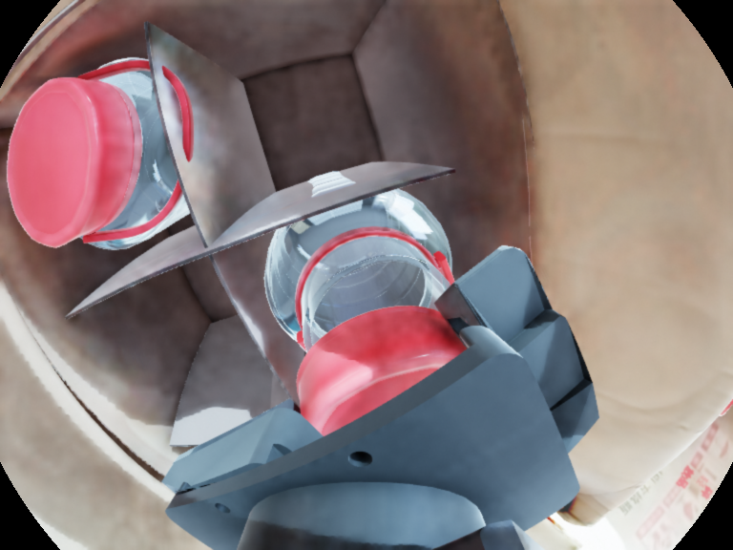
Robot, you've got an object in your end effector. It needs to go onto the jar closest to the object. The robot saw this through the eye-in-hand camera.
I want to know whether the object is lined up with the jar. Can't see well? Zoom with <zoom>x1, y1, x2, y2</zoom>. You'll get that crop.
<zoom>200, 210, 510, 520</zoom>
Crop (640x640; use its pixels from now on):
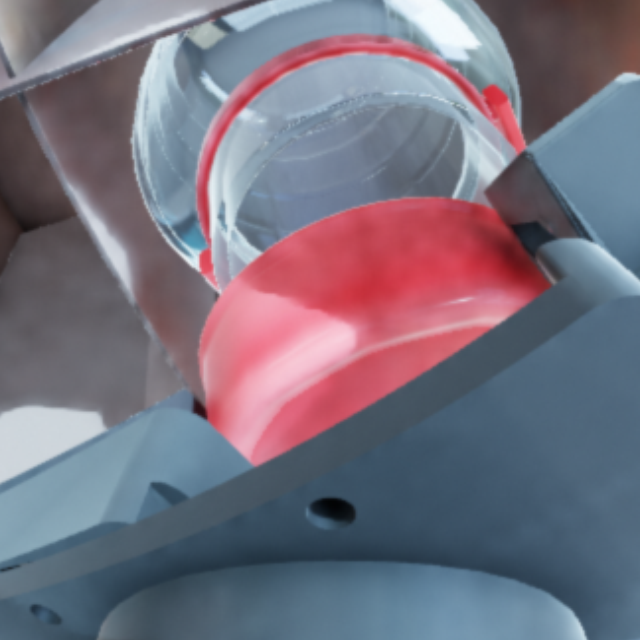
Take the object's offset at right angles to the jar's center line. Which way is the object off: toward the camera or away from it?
Away from the camera, 23.5 mm.
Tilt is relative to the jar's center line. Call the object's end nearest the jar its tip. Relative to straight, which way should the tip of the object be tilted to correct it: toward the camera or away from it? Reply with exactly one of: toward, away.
away
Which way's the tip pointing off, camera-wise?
Toward the camera.
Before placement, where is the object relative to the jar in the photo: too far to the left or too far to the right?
It's too far to the left.
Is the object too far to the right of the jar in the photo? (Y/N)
N
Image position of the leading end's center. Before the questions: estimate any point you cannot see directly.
x=385, y=347
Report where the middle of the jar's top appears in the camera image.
x=381, y=250
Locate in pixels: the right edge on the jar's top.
x=529, y=188
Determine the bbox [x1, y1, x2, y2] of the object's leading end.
[199, 196, 550, 447]
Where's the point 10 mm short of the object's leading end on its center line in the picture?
x=394, y=372
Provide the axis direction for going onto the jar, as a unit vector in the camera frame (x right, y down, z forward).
[-0.20, -0.40, 0.89]
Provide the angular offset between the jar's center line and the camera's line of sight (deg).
39
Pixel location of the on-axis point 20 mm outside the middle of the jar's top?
x=399, y=292
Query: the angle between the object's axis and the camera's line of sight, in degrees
51
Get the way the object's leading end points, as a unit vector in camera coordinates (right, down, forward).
[-0.22, -0.46, 0.86]
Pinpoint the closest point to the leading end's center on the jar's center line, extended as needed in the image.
x=394, y=282
